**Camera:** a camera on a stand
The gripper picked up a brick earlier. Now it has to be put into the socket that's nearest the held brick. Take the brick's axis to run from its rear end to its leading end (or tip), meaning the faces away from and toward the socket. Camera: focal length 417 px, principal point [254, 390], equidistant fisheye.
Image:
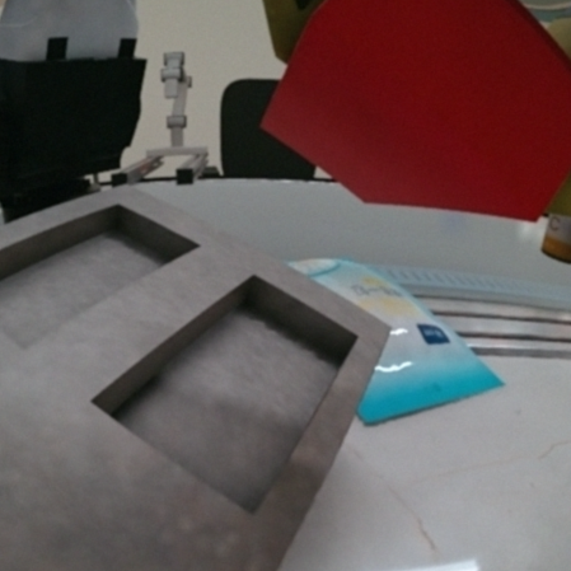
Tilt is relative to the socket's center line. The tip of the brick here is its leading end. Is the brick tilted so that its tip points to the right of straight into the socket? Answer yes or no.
no
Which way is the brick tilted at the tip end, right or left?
Left
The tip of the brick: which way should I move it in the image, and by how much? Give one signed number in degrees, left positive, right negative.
-11.7°
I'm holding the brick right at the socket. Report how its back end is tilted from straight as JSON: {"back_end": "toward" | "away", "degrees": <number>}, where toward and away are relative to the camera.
{"back_end": "away", "degrees": 23.6}
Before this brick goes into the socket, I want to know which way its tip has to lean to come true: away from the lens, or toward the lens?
Away from the lens
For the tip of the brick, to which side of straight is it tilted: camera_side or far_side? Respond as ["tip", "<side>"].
["tip", "camera_side"]
